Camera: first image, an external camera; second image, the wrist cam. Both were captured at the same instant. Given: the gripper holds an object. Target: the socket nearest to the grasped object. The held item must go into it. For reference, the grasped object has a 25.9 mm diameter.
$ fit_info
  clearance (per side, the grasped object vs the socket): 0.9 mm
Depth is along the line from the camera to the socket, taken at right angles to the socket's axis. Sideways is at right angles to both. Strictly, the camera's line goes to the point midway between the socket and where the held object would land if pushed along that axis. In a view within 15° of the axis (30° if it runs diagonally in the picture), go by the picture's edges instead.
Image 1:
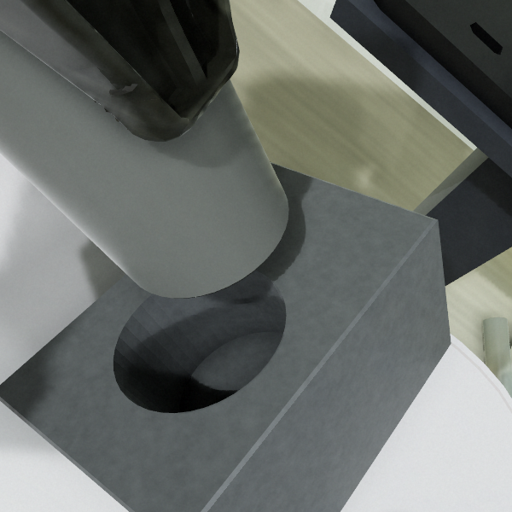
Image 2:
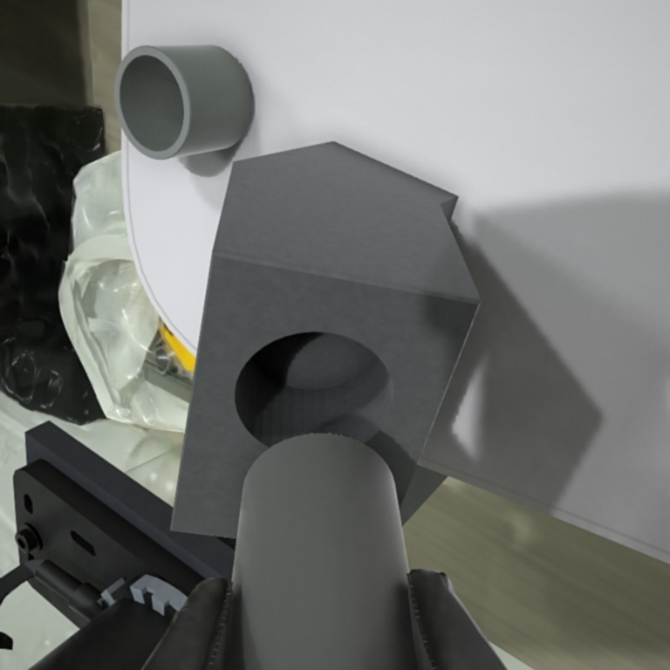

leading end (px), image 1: (208, 229)
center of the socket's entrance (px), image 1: (200, 331)
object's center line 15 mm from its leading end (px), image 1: (153, 152)
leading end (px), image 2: (319, 493)
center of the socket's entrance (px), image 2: (314, 398)
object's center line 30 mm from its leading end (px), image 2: (322, 643)
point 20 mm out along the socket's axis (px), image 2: (316, 480)
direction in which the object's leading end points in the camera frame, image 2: [-0.03, -0.47, 0.88]
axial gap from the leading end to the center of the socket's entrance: 11.0 mm
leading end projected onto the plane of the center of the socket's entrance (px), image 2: (317, 449)
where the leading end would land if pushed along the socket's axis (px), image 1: (236, 275)
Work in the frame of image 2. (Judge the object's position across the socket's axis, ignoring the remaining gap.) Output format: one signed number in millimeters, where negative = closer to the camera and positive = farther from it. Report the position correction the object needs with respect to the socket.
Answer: -11.9
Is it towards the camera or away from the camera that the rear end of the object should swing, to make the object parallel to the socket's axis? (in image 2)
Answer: away
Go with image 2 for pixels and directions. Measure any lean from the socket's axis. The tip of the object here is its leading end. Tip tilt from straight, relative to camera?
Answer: 4° away from the camera.
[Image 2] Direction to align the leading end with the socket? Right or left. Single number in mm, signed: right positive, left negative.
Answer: -0.4
